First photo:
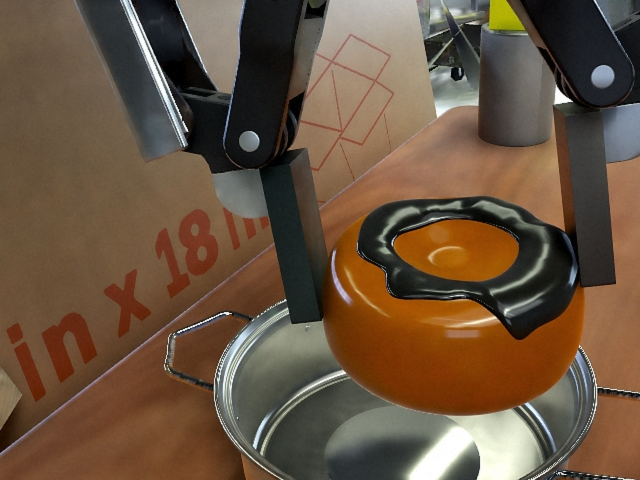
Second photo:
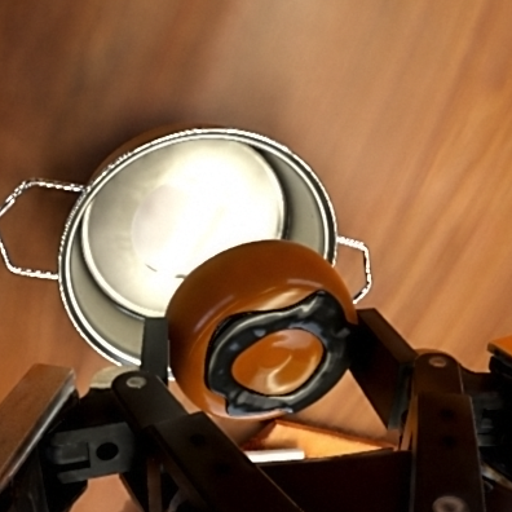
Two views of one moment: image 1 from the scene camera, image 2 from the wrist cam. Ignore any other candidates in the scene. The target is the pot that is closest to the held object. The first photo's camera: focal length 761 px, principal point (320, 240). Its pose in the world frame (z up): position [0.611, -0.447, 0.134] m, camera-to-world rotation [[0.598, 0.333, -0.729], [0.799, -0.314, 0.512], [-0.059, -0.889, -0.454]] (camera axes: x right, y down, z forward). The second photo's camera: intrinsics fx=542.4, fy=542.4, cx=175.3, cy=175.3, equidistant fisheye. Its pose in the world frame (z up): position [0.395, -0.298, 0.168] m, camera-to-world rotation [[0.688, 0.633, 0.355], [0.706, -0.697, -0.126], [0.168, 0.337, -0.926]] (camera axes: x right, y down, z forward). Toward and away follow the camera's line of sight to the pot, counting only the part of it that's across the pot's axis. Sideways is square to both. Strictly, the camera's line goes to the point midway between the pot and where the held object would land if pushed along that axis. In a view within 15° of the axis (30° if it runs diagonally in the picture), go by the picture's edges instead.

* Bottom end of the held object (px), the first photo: (448, 336)
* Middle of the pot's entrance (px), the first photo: (399, 365)
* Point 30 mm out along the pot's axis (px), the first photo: (398, 267)
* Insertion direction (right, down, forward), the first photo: [0.06, 0.89, 0.45]
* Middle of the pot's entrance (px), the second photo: (204, 269)
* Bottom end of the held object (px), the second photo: (250, 312)
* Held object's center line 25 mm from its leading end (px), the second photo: (274, 363)
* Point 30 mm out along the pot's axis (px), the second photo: (226, 319)
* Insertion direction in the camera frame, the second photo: [-0.17, -0.34, 0.93]
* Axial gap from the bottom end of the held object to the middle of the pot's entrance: 15.7 mm
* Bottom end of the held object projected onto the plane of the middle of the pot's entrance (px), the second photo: (237, 287)
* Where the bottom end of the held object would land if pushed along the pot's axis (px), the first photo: (447, 387)
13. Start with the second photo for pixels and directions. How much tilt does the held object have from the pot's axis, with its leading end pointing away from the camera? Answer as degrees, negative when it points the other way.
-4
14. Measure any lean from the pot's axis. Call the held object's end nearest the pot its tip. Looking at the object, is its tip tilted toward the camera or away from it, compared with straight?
toward
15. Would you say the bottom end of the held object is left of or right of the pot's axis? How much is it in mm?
Right, 7.7 mm
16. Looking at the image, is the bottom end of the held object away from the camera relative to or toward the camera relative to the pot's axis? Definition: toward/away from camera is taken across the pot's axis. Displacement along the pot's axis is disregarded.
Away
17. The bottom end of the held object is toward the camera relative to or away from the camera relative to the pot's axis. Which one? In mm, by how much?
Away, 12.8 mm
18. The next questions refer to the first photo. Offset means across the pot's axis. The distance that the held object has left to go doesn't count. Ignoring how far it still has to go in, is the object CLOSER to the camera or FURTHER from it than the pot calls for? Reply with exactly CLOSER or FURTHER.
CLOSER
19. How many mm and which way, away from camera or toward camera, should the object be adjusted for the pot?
8.6 mm away from the camera.
